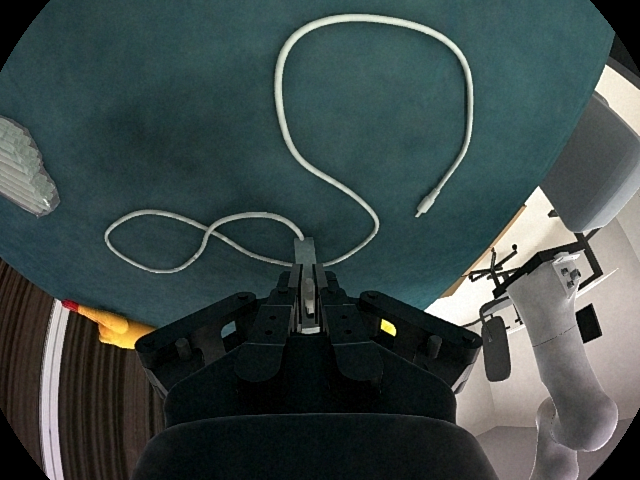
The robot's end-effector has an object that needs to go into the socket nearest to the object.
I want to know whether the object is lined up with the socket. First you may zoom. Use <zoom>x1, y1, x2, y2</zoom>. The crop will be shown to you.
<zoom>260, 250, 360, 350</zoom>
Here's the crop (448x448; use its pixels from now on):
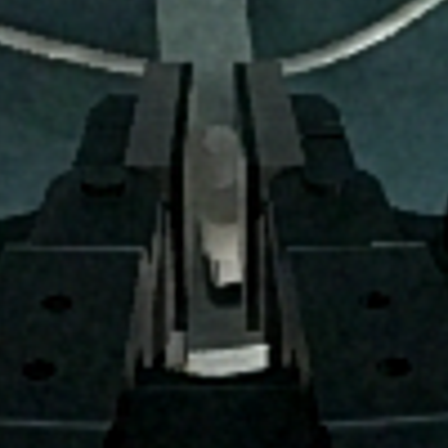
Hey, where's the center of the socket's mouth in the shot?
(230, 254)
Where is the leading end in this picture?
(220, 247)
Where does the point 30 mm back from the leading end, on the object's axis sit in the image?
(219, 163)
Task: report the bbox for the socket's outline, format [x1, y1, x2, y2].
[201, 207, 260, 304]
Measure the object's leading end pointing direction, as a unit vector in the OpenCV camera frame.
[-0.04, 0.59, 0.81]
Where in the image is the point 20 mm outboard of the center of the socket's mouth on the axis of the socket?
(228, 208)
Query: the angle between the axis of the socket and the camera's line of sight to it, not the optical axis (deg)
18.9 deg
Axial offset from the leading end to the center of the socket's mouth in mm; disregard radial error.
3.7 mm
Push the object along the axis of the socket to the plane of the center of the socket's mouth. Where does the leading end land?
(220, 254)
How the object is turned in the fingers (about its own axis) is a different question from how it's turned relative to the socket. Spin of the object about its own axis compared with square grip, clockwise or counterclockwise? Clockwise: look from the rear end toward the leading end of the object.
Counterclockwise
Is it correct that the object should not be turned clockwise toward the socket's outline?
No
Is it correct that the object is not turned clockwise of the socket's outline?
Yes
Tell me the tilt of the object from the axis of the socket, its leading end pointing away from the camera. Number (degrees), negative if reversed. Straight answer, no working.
-1.7
